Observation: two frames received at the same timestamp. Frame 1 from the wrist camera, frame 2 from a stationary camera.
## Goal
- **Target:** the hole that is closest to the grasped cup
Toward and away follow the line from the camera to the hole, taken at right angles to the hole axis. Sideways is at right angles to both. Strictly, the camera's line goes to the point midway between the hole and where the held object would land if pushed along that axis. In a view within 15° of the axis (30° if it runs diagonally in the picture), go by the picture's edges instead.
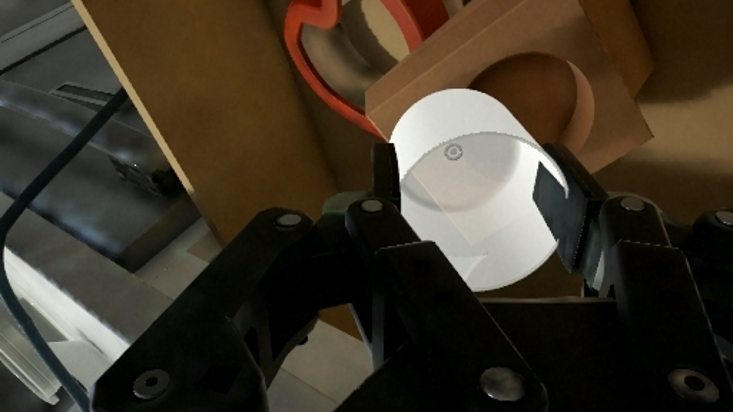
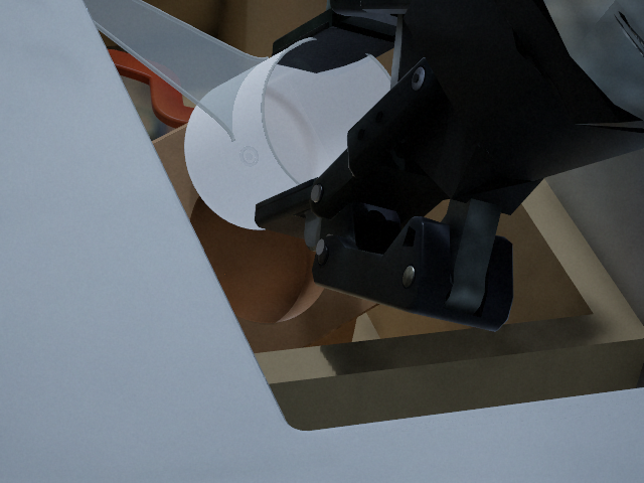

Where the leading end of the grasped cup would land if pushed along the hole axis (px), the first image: (451, 146)
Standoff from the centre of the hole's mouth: 3.9 mm
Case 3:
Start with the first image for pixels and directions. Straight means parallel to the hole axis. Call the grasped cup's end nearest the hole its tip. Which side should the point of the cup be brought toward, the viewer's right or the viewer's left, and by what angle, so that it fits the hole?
The viewer's right, 2°
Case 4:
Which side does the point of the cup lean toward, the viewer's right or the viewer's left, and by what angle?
The viewer's left, 2°
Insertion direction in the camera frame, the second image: [-0.47, 0.19, 0.86]
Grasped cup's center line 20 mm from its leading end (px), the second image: (282, 141)
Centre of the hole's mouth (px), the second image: (261, 243)
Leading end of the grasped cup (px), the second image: (248, 156)
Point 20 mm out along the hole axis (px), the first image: (540, 145)
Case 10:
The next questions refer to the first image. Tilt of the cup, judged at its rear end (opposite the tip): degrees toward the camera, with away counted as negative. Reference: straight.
3°
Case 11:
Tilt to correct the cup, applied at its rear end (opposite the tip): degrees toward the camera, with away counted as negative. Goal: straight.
-3°
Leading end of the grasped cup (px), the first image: (453, 151)
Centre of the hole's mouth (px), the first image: (523, 121)
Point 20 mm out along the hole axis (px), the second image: (293, 230)
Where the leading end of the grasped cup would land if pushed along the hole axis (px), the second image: (242, 159)
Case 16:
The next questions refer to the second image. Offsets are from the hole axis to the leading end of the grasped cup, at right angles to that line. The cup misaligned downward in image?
No
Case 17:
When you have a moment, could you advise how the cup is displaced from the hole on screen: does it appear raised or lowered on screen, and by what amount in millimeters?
Raised, 24.7 mm
